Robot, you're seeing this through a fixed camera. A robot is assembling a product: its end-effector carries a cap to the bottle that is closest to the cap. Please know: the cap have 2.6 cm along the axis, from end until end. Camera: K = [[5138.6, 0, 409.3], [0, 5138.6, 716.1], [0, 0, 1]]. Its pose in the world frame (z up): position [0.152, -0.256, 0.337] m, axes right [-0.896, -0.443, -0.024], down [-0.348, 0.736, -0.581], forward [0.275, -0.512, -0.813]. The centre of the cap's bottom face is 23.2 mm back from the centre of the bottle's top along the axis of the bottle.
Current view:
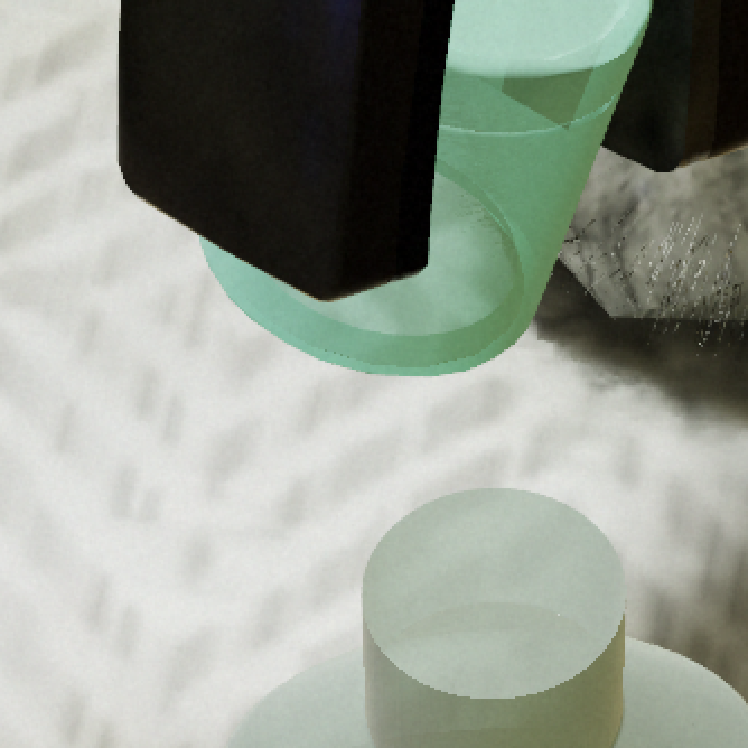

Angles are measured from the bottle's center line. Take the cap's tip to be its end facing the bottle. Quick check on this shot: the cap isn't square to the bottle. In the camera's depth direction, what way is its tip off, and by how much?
Toward the camera, 7°
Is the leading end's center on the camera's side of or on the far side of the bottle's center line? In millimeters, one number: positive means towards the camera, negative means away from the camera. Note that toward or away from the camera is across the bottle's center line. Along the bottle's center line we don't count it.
-9.5
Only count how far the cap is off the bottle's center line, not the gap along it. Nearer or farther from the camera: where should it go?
nearer
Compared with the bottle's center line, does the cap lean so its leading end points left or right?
left
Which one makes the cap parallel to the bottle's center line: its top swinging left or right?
left
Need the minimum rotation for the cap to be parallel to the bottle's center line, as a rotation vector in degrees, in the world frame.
[-14, 11, 0]
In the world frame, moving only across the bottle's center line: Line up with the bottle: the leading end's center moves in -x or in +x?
-x
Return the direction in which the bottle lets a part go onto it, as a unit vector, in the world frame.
[0.00, 0.00, -1.00]
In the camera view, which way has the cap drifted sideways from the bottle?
To the left
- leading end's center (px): [368, 256]
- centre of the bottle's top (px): [493, 591]
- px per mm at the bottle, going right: 15.1
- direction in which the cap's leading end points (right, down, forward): [-0.26, 0.66, 0.71]
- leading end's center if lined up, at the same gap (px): [489, 367]
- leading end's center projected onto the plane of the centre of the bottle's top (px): [379, 482]
